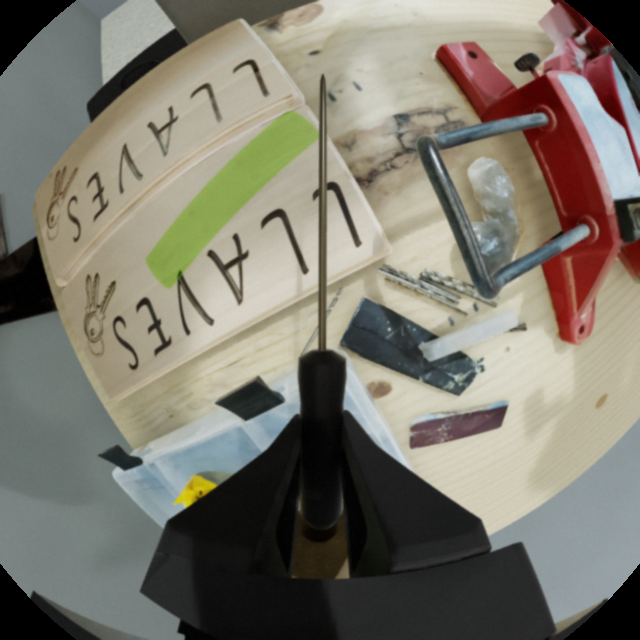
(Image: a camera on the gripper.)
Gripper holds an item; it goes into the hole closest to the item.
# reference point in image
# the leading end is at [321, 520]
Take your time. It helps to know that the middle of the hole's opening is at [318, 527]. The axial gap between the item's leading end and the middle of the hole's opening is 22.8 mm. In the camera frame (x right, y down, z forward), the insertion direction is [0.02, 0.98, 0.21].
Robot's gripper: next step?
Tilt the item's rear end 5° closer to the camera, pivoting on its leading end. Shift the item 1.4 mm left and 11.1 mm farther from the camera. Then slide it straight in.
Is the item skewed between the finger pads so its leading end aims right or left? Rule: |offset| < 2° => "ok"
ok
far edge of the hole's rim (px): [318, 513]
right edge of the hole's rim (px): [337, 526]
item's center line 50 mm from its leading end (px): [321, 442]
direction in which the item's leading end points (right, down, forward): [0.00, 0.99, 0.13]
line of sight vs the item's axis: 41°
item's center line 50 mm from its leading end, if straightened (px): [318, 448]
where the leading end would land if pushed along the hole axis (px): [321, 542]
